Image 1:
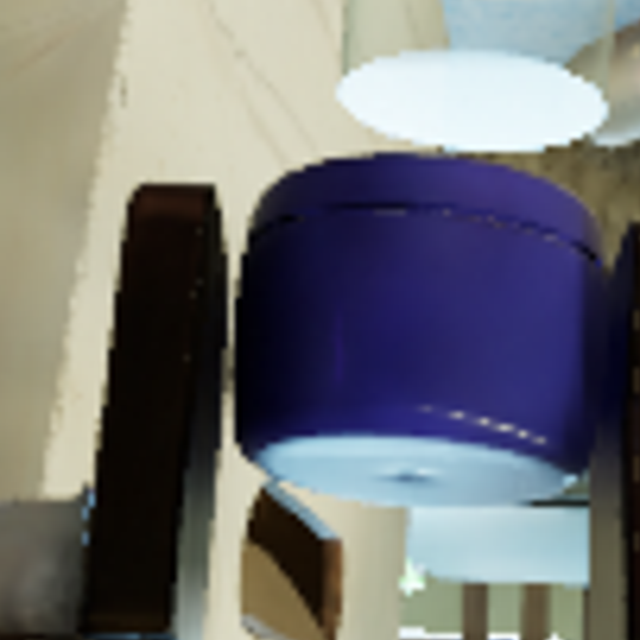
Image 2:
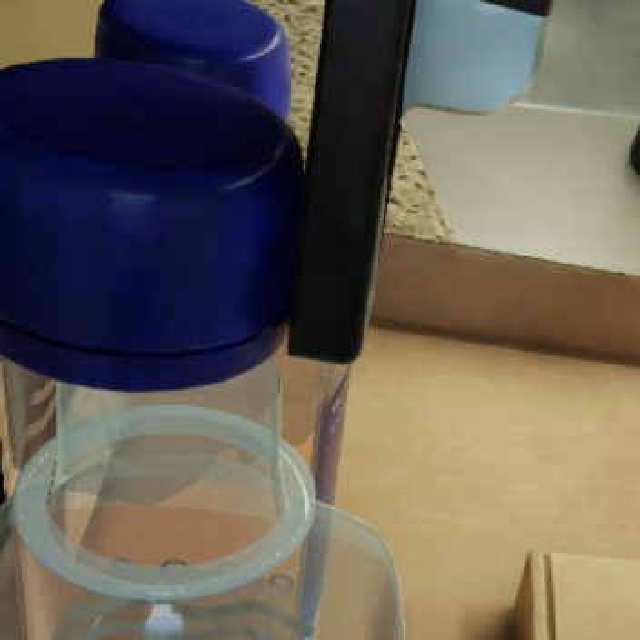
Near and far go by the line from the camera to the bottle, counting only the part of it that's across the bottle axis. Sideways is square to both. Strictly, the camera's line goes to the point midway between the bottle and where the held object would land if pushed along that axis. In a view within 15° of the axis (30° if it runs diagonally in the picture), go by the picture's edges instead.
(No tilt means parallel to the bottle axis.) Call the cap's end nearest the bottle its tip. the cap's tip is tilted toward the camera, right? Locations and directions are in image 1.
no
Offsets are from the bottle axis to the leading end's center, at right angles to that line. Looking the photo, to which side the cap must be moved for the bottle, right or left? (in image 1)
Right
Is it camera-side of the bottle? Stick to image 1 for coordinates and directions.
No.
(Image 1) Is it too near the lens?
No
